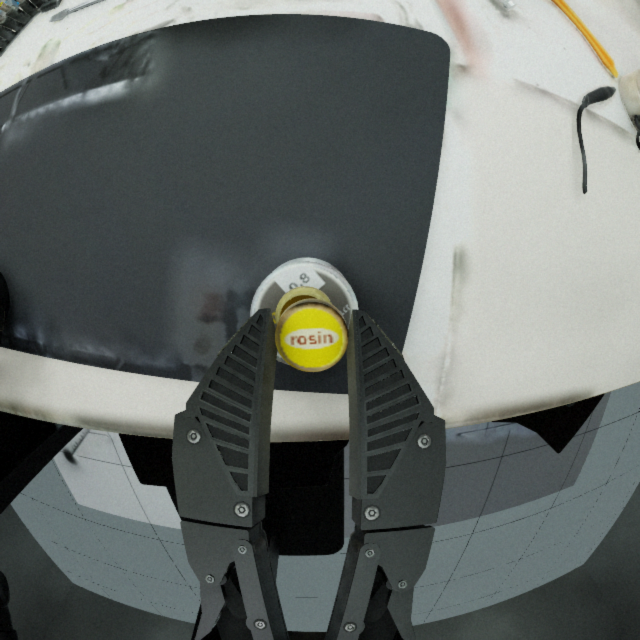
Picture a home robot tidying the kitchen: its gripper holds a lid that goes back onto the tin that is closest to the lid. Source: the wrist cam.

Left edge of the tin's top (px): (276, 320)
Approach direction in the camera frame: [-0.01, -0.25, 0.97]
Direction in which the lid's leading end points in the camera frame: [0.00, -0.26, 0.96]
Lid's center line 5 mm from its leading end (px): (311, 336)
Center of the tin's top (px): (304, 319)
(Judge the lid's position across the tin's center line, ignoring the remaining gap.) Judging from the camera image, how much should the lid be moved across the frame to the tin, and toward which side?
4.0 mm toward the left
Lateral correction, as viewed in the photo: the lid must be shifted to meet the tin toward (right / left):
Left
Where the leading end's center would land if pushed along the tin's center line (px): (312, 321)
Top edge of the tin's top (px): (303, 292)
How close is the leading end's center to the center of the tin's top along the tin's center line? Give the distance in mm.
Unclear when looking along the axis: roughly 15 to 31 mm. A look from the side would settle it.
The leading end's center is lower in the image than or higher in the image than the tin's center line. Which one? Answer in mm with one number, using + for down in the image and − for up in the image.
0.6
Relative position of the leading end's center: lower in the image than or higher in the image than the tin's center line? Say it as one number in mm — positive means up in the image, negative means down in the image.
-0.6
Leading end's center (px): (312, 333)
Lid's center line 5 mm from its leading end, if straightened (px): (311, 336)
